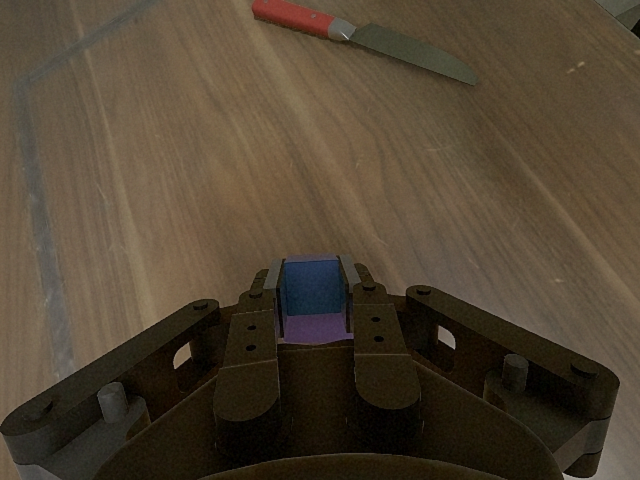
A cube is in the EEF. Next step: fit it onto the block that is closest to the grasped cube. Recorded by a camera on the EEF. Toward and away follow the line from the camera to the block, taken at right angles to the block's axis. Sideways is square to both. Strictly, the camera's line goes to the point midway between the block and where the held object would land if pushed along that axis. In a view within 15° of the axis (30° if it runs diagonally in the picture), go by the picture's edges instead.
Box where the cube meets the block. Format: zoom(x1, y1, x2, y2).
zoom(230, 170, 460, 400)
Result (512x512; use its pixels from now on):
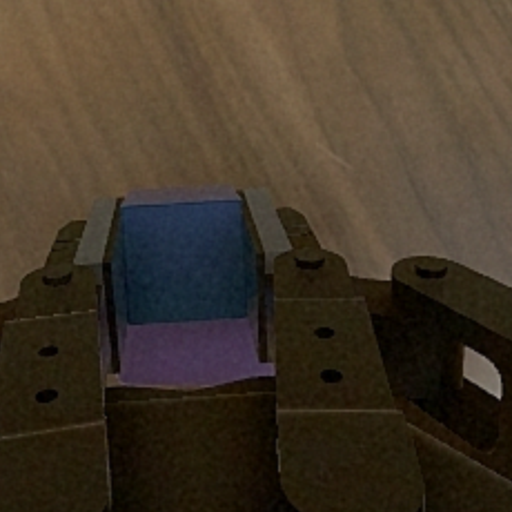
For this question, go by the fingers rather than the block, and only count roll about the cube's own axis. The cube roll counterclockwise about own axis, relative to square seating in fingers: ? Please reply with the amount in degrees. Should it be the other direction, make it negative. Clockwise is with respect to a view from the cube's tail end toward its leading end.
0
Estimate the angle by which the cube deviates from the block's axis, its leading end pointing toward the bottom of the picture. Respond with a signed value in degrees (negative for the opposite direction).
-12
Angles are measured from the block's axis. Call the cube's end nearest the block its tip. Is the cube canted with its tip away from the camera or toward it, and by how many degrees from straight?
Tip away from the camera, 23°
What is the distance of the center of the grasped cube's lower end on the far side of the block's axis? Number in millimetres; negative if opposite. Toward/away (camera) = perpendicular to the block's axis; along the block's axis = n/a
6
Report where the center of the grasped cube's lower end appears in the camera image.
(183, 238)
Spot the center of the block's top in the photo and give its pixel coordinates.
(195, 298)
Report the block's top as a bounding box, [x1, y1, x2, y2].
[115, 213, 279, 384]
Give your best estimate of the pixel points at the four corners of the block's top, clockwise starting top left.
(119, 221), (273, 213), (279, 384), (115, 383)
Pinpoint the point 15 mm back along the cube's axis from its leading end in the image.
(183, 252)
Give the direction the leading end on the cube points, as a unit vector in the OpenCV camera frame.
[-0.04, -0.09, 1.00]
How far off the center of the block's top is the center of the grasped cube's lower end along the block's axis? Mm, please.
Unclear when looking along the axis: probably 1 to 20 mm. A side view would settle it.
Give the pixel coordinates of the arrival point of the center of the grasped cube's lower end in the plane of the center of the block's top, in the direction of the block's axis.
(193, 244)
